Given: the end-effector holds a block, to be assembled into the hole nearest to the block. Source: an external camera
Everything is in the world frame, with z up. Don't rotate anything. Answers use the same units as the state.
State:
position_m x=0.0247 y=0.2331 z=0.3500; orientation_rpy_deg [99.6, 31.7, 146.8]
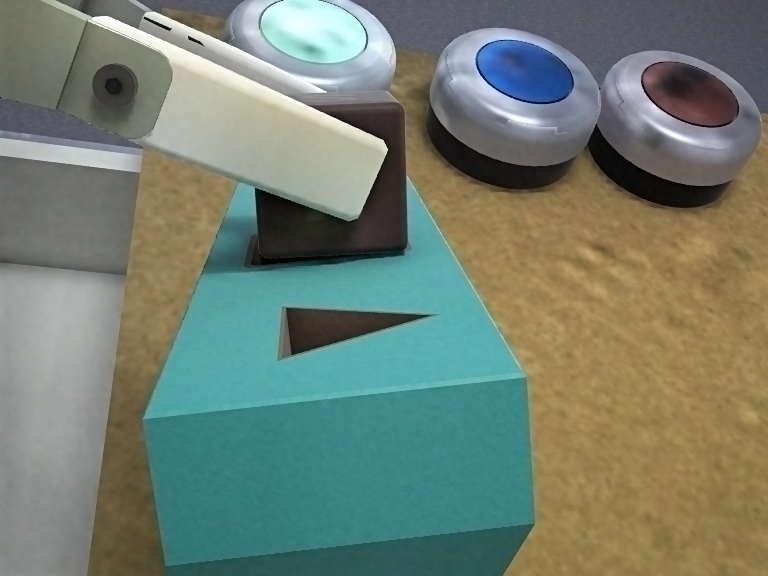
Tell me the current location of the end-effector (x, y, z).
x=0.0247 y=0.2331 z=0.3500
